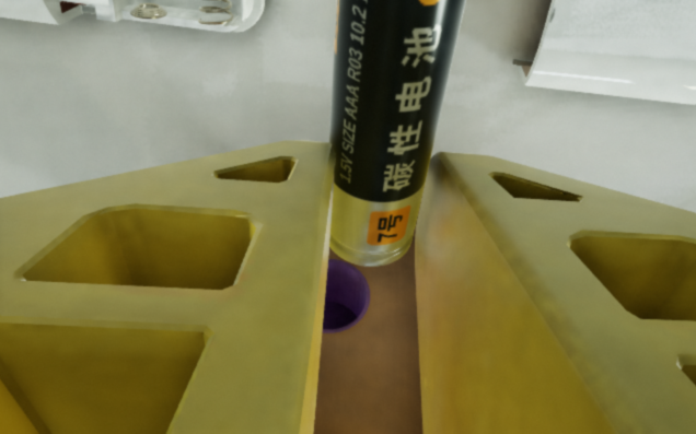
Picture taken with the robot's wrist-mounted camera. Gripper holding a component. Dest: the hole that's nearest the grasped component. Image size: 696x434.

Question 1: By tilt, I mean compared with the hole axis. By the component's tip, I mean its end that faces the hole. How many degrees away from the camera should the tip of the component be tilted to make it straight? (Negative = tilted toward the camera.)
9°

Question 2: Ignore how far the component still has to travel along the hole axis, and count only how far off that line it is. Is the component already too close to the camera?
Yes

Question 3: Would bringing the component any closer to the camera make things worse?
Yes

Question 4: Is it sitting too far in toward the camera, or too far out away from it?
Too far in toward the camera

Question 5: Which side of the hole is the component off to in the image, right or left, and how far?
Right, 4.7 mm

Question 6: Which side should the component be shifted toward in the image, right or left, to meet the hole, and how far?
Left, 4.7 mm
